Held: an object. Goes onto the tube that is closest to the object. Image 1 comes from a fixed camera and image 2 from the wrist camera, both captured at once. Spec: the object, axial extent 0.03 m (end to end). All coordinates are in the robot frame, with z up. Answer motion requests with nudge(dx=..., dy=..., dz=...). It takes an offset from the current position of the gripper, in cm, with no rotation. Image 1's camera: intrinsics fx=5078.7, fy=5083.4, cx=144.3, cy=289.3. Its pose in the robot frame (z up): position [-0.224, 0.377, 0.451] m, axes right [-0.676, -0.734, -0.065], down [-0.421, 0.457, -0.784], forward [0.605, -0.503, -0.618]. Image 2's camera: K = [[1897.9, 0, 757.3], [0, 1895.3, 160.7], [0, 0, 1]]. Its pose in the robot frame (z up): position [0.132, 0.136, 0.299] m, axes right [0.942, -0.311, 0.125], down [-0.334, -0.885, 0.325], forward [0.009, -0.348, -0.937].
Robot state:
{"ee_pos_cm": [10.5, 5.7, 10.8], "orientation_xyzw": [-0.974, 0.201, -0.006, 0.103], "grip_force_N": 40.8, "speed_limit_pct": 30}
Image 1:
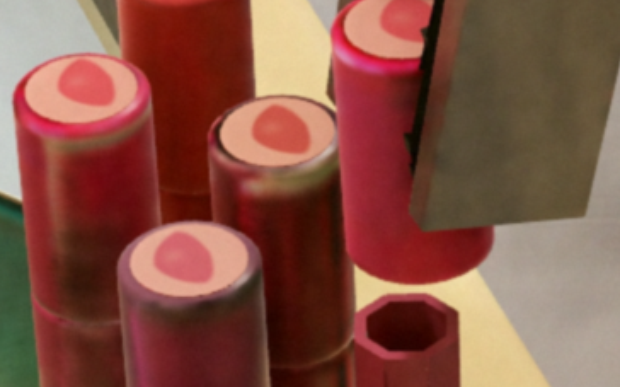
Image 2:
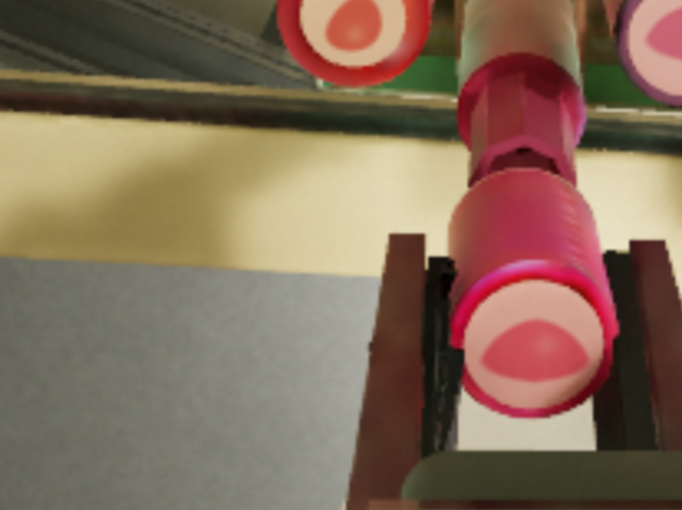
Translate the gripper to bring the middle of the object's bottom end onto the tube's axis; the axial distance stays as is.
nudge(dx=0.1, dy=0.2, dz=0.0)
